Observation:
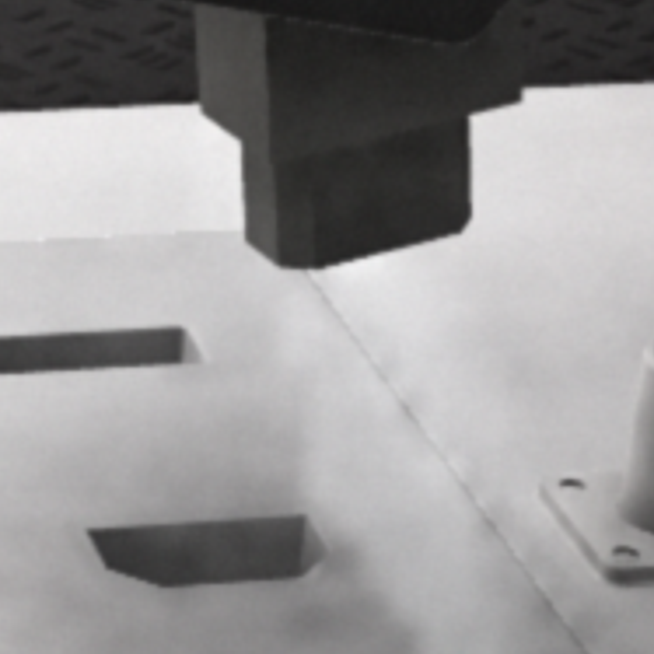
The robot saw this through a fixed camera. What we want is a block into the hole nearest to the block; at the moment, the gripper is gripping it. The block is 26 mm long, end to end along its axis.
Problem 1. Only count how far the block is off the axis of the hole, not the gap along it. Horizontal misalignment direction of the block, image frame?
right
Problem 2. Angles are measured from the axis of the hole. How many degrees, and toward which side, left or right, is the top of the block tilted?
8 degrees, left
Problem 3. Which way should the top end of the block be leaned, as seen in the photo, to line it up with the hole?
Right
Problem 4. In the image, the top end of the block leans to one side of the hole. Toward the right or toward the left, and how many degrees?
Toward the left, 8°
